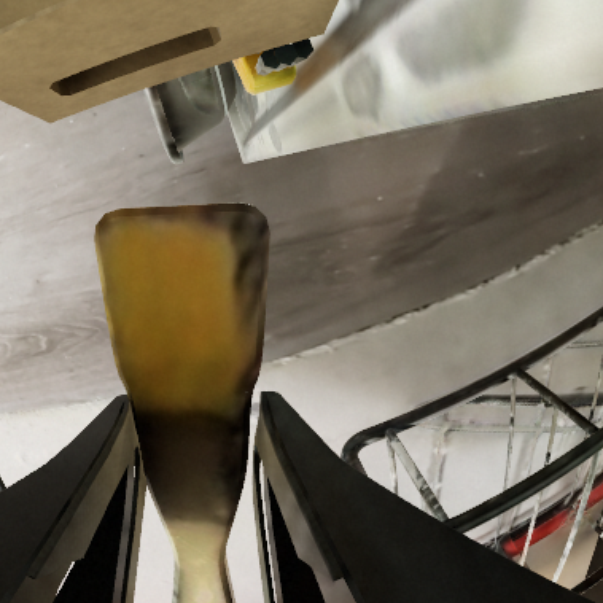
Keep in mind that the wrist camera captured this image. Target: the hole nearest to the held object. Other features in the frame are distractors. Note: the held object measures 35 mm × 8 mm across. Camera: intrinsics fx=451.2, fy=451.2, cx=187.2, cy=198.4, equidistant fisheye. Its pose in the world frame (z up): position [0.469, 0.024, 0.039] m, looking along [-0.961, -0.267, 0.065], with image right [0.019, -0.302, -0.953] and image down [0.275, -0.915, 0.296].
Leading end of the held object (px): x=178, y=205
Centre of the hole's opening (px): x=135, y=61
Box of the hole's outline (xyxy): [45, 23, 221, 97]
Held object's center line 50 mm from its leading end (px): x=194, y=431
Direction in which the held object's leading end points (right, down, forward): [-0.06, -1.00, -0.01]
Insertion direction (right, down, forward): [-0.29, -0.95, 0.06]
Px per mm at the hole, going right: 4.7
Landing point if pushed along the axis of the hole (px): x=135, y=61
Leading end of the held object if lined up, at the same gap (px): x=178, y=205
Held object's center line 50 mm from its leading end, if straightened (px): x=248, y=429
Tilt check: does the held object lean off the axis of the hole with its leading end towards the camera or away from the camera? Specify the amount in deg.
Towards, 4°
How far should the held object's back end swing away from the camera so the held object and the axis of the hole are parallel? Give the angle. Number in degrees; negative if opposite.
-4
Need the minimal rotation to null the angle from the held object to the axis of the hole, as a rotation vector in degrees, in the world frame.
[13, 4, 3]
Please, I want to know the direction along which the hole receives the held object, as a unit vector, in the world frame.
[-0.33, 0.94, 0.00]
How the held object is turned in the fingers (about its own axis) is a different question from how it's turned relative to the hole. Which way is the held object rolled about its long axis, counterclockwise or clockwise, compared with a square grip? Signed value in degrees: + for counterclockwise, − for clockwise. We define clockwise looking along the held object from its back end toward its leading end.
5
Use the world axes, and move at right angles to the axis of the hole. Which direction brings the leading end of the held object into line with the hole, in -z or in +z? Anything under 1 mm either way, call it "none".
none
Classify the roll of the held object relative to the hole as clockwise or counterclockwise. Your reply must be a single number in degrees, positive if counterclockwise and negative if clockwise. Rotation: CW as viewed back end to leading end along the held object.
0
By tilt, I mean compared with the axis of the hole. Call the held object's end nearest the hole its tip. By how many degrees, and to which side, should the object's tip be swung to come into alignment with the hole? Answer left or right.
13 degrees, left
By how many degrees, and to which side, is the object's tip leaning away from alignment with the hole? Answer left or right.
13 degrees, right
